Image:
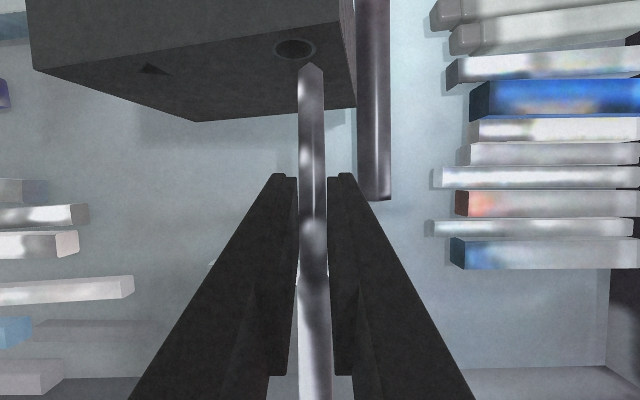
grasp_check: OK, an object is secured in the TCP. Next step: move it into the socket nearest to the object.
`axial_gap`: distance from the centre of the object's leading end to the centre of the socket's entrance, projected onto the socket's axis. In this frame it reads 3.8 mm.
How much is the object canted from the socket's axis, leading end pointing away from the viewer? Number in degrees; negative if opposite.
7

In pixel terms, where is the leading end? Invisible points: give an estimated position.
(310, 63)

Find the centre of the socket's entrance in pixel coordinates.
(293, 49)

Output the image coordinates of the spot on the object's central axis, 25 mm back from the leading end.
(311, 141)

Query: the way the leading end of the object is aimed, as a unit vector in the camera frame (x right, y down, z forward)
[-0.02, -1.00, 0.05]

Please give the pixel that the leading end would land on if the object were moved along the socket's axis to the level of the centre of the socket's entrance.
(309, 50)
